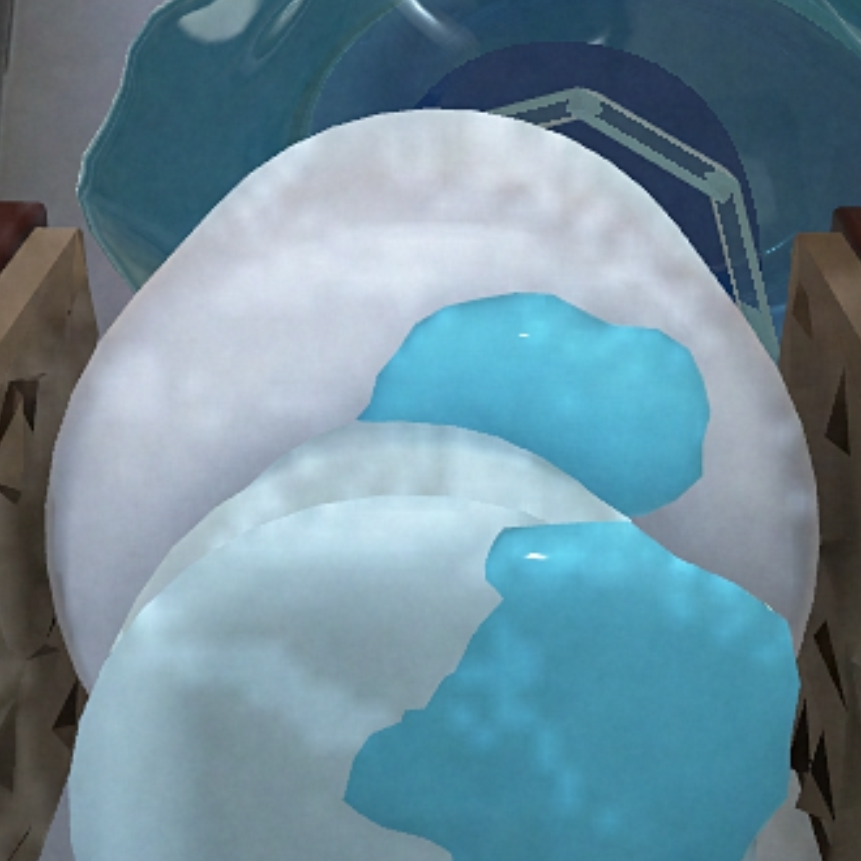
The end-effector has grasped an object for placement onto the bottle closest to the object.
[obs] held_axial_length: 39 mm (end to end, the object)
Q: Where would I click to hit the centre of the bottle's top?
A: (542, 323)

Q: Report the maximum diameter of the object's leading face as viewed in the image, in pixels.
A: 588 px

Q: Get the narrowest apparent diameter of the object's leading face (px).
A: 562 px

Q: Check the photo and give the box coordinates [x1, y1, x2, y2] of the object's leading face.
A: [145, 109, 732, 674]

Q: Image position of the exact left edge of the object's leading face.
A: (144, 406)

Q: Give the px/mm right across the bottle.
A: 18.3

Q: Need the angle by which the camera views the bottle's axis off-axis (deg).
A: 9.4 degrees

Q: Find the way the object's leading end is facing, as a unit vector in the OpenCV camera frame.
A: [0.02, -0.21, 0.98]

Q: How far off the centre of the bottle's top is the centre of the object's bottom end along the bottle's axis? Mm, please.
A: Can't tell exactly from nearly end-on: probably 0 to 6 mm. A side view would help.

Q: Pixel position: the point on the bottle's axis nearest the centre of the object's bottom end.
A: (535, 334)

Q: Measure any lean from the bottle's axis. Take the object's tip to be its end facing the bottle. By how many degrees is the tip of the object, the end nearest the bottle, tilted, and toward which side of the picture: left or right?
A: 8.0° to the left

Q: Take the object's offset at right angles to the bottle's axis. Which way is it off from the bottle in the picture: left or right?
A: Left

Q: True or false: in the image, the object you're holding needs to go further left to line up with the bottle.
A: False

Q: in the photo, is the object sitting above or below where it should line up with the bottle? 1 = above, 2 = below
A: 2

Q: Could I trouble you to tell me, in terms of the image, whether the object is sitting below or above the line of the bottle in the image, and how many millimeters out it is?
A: Below, 3.8 mm

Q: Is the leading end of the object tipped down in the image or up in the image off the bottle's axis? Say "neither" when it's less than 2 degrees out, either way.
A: Up
